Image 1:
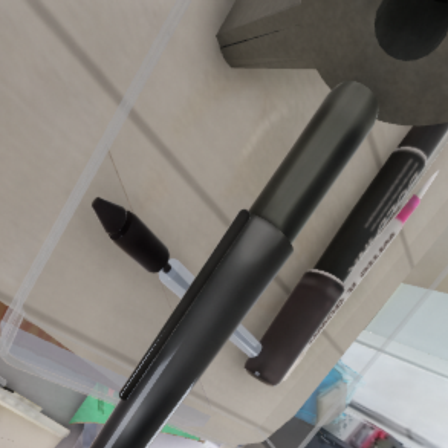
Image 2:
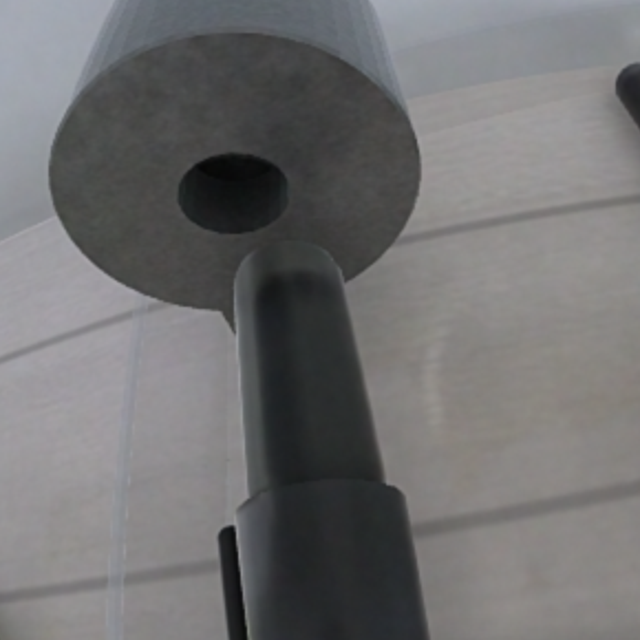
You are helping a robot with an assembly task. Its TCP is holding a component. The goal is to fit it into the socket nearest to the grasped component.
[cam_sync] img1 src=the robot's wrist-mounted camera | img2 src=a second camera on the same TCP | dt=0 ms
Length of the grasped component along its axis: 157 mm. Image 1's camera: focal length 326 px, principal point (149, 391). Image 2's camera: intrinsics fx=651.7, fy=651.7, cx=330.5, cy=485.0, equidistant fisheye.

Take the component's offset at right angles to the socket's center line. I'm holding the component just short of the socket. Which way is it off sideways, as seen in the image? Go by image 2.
Right.
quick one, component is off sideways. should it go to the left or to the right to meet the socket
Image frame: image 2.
to the left
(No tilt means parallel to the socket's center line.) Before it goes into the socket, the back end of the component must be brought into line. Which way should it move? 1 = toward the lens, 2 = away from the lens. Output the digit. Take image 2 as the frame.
1
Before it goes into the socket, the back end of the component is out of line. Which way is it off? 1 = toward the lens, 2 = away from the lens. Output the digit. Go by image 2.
2
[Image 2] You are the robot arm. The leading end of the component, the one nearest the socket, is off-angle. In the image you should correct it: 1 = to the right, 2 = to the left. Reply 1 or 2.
1
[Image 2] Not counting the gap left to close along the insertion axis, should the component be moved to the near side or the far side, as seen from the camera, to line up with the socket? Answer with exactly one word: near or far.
near
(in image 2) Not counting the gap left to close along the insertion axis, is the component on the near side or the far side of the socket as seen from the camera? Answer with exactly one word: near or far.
far
